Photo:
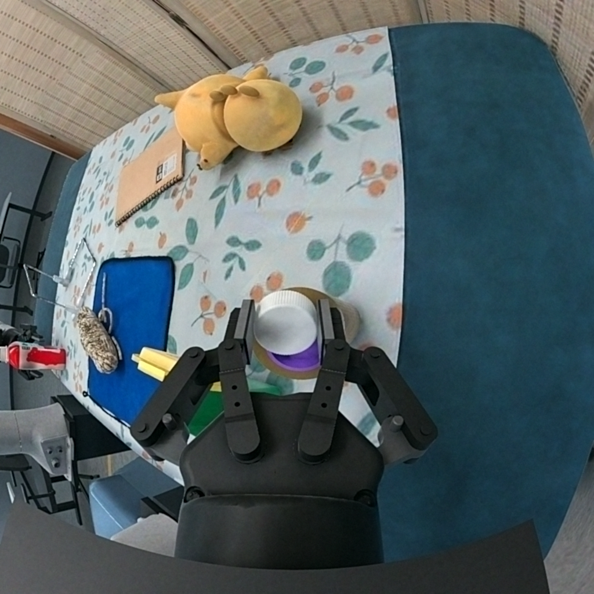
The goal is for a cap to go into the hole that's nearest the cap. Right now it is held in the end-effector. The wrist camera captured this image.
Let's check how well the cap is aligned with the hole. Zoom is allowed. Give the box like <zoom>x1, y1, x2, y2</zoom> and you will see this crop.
<zoom>170, 210, 400, 440</zoom>
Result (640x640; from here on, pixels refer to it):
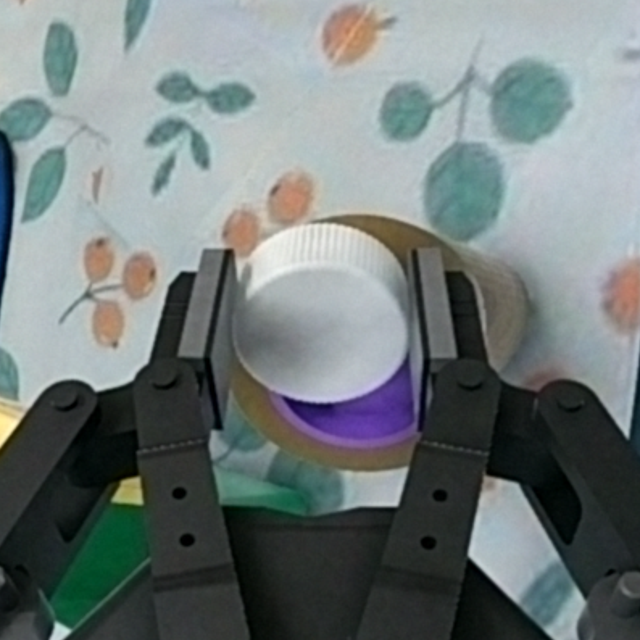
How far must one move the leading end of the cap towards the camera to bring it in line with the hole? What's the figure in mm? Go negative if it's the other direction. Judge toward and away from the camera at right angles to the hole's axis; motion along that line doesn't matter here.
-27.5
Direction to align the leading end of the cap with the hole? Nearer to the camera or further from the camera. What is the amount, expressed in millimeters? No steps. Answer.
Further, 27.5 mm
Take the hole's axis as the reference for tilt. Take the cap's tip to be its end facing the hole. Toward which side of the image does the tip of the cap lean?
Left
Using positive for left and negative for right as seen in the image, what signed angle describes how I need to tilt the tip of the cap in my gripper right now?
-6°
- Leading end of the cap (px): (323, 296)
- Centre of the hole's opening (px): (354, 383)
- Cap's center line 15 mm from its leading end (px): (321, 335)
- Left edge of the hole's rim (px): (276, 368)
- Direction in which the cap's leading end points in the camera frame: [0.00, -0.53, 0.85]
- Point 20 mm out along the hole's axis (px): (346, 436)
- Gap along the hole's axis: 2.5 mm
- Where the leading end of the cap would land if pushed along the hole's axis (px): (324, 290)
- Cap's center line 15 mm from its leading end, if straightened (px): (314, 334)
